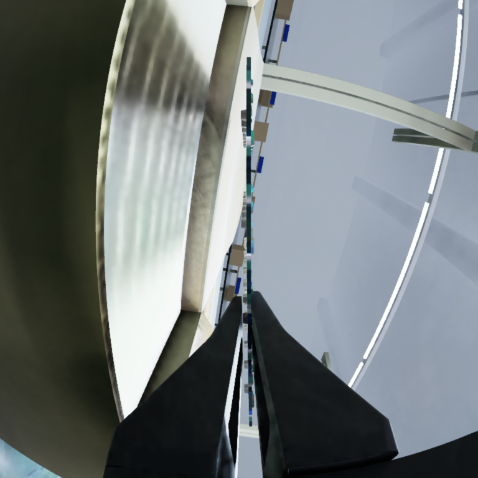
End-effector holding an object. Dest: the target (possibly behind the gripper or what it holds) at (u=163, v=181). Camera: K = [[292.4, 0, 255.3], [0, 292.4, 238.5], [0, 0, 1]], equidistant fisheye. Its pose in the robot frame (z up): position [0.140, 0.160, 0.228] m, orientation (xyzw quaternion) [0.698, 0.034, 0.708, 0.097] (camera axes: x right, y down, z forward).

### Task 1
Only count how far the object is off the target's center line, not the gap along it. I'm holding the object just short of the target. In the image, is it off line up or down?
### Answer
down

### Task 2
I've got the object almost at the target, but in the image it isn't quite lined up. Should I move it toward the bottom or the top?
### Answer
top

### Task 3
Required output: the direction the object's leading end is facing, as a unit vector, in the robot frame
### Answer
[-0.03, -0.19, -0.98]

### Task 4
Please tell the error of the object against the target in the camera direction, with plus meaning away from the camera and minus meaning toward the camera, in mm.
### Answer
+7.8 mm

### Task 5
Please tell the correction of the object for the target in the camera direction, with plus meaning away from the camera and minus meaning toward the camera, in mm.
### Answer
-7.8 mm

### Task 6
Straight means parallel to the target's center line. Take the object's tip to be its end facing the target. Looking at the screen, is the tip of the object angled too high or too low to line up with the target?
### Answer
Too low

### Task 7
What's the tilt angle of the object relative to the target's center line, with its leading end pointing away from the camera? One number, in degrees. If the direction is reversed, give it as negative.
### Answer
-1.4

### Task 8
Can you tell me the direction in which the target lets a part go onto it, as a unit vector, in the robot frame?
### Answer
[0.00, 0.00, -1.00]

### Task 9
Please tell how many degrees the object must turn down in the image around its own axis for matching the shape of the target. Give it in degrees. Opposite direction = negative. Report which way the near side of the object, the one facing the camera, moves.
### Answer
6.8

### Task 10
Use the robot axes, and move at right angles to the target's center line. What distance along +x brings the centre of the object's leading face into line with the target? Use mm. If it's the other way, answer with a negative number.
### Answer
-7.4

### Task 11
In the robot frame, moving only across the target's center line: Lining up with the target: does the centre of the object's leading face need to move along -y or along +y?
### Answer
+y

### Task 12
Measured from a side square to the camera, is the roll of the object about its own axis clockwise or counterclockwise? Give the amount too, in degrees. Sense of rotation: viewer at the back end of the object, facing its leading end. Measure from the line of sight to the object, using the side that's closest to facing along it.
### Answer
12.7° counterclockwise
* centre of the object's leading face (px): (243, 234)
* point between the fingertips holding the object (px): (246, 306)
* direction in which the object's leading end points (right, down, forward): [-1.00, 0.01, -0.03]
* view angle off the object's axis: 89.4°
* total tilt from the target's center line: 11.0°
